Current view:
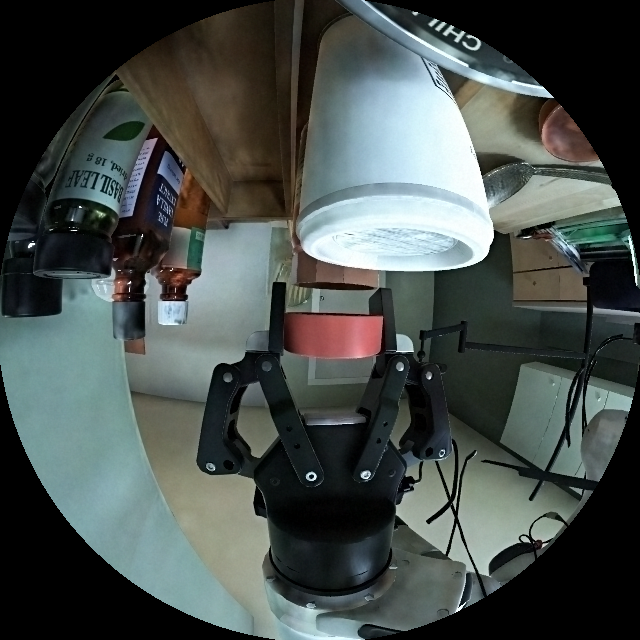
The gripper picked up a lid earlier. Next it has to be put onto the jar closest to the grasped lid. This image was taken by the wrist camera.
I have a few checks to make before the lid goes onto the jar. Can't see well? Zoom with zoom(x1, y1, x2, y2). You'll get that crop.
zoom(230, 210, 410, 390)
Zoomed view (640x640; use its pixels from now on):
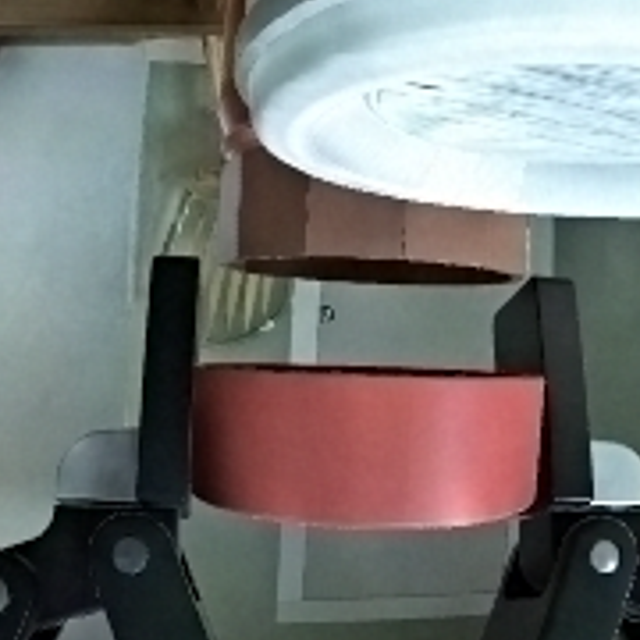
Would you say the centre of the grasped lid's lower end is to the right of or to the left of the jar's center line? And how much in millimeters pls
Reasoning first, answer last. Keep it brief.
Leading end at (363, 369), jar at (371, 273)
Gap along the axis ≈ 15.5 mm
Pushed straight on, it lands at (368, 270)
Its miss has a component of 3.7 px left
Scale that way ≈ 6.28 px/mm
Offset = 3.7 / 6.28 = 0.6 mm
So: left, 0.6 mm
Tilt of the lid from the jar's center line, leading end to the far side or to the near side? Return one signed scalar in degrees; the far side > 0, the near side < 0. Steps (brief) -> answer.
If it were straight, the lid would be seen about 92° from end-on
It's seen about 91° from end-on
Its back end leans 92 - 91 = 1° to the near side, so its leading end points to the far side
So: 1
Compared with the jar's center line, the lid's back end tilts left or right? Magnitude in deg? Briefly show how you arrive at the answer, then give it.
Leading end at (363, 369)
20 mm back along its center line: (359, 495)
If it were straight, that would be at (357, 494)
The difference has a component of 1.9 px right
At about 6.3 px/mm, that's 1.9 / 6.3 = 0.3 mm
Its back end leans asin(0.3 / 20) = 1° that way, so its leading end points left
So: right, 1°
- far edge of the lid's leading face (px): (364, 366)
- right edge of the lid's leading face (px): (541, 375)
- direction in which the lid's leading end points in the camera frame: [0.03, -1.00, -0.05]
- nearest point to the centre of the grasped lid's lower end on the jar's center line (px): (367, 368)
